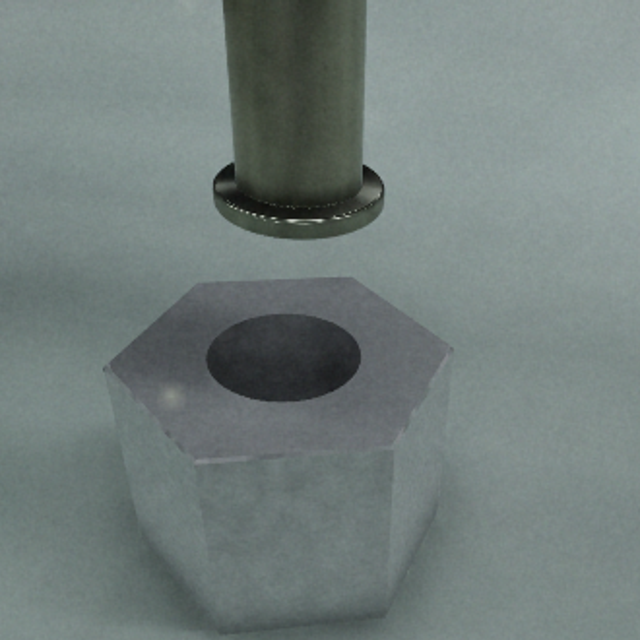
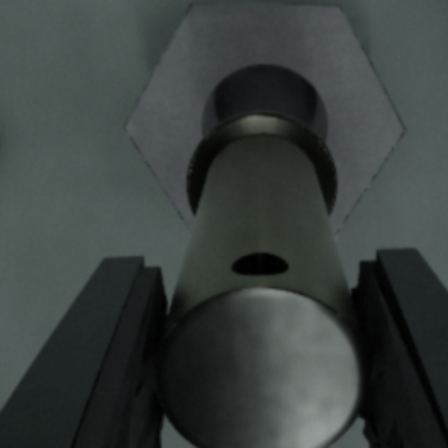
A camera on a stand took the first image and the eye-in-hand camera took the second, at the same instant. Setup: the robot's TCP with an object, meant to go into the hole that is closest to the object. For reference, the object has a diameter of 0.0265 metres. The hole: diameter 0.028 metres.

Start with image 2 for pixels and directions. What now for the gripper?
Shift the object 4.3 mm toward the top of the picture. Then slide it straight in.
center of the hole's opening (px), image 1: [284, 355]
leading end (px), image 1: [300, 202]
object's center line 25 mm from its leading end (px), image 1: [296, 31]
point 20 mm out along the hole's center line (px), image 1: [279, 256]
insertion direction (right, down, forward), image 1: [-0.06, 0.74, 0.67]
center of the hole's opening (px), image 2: [264, 126]
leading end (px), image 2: [261, 182]
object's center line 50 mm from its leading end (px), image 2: [261, 310]
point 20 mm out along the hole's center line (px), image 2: [264, 146]
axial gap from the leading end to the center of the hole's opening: 30.6 mm
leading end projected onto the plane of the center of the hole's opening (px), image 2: [263, 145]
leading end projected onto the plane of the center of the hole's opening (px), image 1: [305, 361]
